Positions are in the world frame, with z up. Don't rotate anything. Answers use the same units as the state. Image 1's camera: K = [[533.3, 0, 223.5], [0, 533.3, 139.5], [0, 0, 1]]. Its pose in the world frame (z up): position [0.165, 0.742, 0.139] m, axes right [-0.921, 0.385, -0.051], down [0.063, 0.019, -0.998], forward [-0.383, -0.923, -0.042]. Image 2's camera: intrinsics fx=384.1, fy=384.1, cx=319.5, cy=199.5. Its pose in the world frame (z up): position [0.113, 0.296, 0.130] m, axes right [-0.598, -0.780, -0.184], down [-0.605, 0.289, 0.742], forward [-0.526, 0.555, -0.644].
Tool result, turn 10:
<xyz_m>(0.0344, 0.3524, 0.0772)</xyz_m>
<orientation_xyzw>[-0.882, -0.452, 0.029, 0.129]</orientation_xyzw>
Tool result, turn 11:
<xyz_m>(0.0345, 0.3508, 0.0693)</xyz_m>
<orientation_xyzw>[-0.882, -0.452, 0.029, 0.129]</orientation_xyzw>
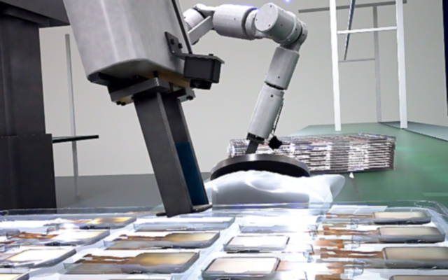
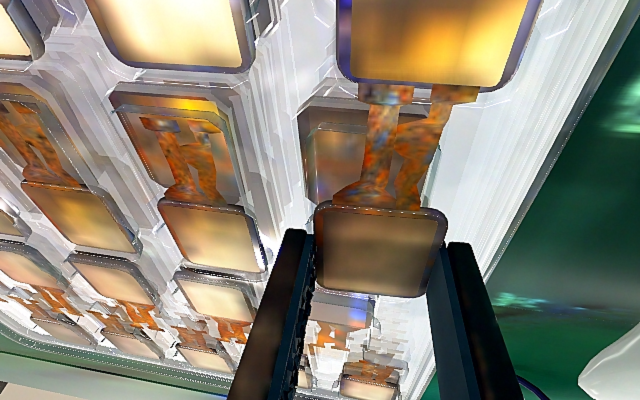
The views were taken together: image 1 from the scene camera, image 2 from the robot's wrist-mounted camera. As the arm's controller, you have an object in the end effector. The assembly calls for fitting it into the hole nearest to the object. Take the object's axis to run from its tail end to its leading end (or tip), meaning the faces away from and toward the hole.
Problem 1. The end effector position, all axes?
(0.0345, 0.3508, 0.0693)
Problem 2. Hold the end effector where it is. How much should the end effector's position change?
(0.0000, 0.0000, 0.0000)
